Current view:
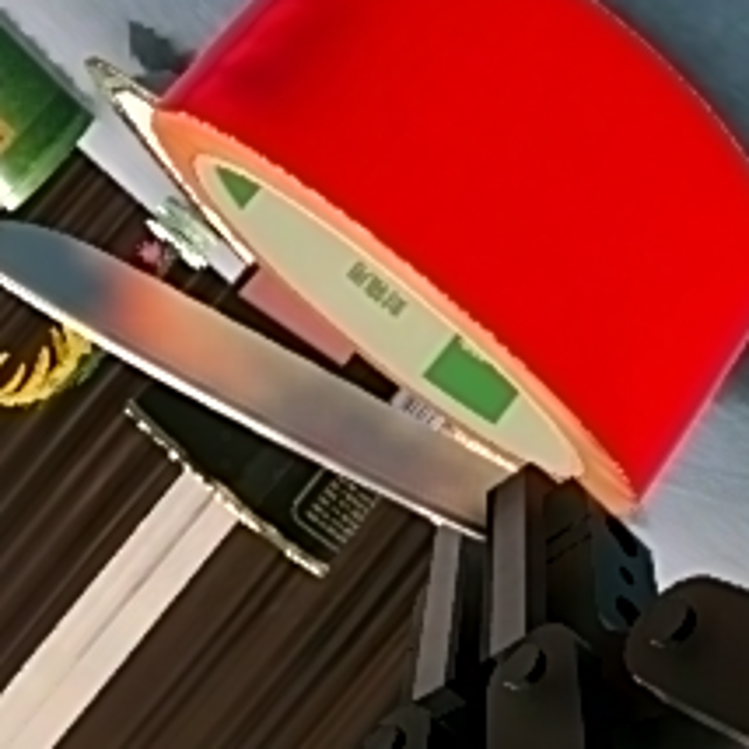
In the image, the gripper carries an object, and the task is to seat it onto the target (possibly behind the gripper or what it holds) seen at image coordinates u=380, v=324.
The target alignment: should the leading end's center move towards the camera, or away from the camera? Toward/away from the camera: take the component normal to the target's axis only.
Towards

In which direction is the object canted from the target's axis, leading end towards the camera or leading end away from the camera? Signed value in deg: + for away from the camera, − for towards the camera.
-3

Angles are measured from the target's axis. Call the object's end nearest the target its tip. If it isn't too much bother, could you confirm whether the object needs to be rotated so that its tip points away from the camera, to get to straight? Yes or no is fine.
Yes

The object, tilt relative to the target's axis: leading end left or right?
Left

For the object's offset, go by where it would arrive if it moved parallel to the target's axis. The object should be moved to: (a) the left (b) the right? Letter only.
b

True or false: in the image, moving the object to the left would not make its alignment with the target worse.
False

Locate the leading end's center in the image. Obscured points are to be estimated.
[309, 369]

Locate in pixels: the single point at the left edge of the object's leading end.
[53, 226]

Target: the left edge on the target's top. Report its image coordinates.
[146, 126]

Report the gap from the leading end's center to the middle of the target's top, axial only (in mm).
10.9 mm

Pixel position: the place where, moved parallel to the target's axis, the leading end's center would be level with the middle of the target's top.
[346, 325]
